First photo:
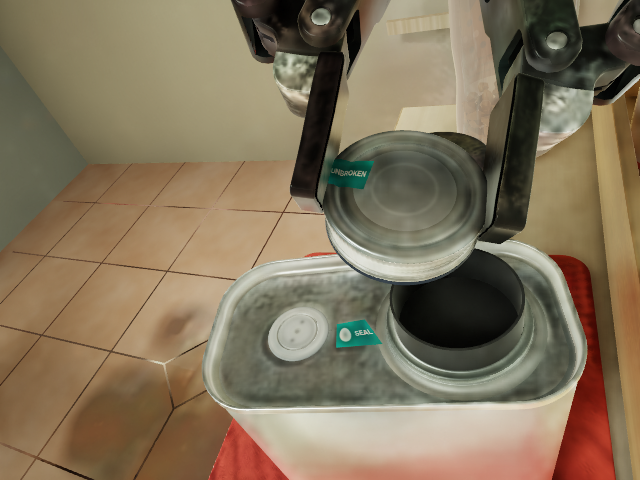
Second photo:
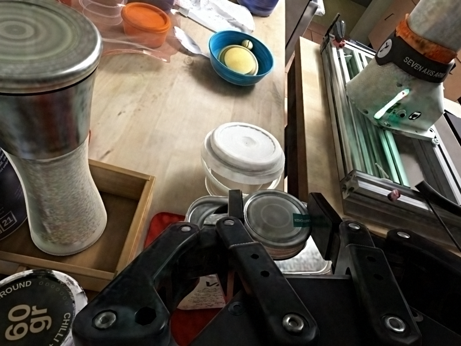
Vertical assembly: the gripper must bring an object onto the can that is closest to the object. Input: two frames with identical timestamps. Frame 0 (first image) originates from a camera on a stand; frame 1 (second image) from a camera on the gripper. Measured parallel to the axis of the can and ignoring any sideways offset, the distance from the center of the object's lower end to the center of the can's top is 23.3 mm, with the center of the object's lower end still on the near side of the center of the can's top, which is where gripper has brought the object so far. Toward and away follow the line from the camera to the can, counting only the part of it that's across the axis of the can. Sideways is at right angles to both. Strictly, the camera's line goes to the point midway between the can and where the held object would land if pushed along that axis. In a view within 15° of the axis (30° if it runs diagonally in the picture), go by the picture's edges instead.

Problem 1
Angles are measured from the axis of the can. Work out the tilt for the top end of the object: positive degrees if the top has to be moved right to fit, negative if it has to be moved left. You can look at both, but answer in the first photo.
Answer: -10°

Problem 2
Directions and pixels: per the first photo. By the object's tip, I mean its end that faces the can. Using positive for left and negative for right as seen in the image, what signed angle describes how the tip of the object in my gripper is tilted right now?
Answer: 10°

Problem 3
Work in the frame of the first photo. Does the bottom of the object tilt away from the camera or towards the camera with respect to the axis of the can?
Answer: away

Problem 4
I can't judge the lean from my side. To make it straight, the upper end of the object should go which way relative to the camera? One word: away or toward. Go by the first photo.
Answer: away

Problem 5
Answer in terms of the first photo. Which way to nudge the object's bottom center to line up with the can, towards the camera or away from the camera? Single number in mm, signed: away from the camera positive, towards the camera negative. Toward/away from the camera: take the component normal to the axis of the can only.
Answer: -11.0

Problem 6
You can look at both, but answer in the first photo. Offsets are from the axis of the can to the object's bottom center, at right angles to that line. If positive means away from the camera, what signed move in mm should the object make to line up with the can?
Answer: -11.0 mm

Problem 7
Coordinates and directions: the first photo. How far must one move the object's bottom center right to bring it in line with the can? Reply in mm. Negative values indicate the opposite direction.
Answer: 11.8

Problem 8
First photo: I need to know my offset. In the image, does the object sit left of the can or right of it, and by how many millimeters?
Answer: Left of it, 11.8 mm

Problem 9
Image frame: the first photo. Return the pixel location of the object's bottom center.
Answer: (400, 217)

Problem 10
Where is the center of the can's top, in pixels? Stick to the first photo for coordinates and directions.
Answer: (454, 293)

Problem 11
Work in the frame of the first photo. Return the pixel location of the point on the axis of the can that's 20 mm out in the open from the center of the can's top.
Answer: (449, 247)

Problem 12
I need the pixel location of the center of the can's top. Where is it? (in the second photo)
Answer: (237, 227)

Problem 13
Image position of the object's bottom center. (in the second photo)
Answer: (271, 228)

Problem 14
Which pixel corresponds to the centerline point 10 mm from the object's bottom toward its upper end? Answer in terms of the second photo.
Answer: (274, 218)

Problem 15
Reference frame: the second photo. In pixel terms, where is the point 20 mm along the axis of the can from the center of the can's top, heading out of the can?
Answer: (248, 214)

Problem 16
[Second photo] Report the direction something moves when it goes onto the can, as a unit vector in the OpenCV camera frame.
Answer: [-0.32, 0.57, 0.76]

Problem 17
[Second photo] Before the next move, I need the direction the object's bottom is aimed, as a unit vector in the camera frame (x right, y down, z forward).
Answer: [-0.10, 0.73, 0.67]

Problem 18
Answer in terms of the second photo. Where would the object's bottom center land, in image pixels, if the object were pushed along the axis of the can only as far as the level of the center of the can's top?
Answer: (256, 243)

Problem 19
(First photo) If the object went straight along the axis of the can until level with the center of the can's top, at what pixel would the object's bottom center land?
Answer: (410, 270)

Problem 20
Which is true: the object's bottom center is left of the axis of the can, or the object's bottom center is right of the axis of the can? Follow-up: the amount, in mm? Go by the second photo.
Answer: right, 16.0 mm

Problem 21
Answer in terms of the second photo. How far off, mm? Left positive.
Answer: -16.0 mm

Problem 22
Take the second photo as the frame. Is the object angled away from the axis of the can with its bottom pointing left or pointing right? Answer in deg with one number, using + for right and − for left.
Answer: 16
